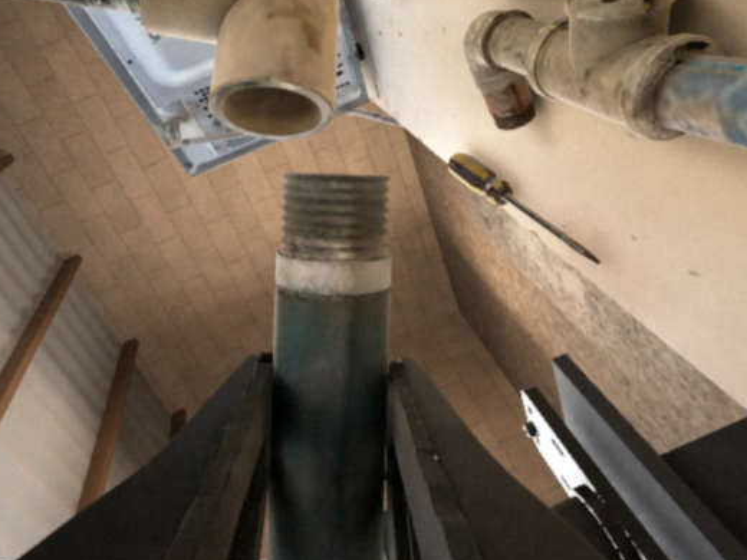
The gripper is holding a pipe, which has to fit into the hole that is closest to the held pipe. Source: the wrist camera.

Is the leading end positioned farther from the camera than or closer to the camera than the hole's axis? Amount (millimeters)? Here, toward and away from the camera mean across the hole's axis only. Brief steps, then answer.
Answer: Leading end at [336, 174], hole at [271, 113]
Gap along the axis ≈ 17.7 mm
Pushed straight in, it lands at [339, 91]
Its miss has a component of 26.7 px closer to the camera
Scale that way ≈ 2.4 px/mm
Offset = 26.7 / 2.4 = 11.1 mm
Answer: closer, 11.1 mm
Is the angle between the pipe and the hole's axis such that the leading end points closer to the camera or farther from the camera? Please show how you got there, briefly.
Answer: If it were straight, the pipe would be seen about 68° from end-on
It's seen about 89° from end-on
Its tail end leans 89 - 68 = 21° farther from the camera, so its leading end points closer to the camera
Answer: closer
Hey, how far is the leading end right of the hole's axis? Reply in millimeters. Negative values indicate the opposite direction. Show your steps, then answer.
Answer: Leading end at [336, 174], hole at [271, 113]
Gap along the axis ≈ 17.7 mm
Pushed straight in, it lands at [339, 91]
Its miss has a component of 65.6 px right
Scale that way ≈ 4.81 px/mm
Offset = 65.6 / 4.81 = 13.6 mm
Answer: 13.6
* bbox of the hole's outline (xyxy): [222, 88, 319, 135]
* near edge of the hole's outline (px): [270, 87]
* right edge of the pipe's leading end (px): [389, 176]
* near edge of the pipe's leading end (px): [341, 174]
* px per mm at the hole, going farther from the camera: 2.2
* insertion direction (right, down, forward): [0.05, -0.93, 0.36]
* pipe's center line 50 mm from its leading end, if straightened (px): [324, 486]
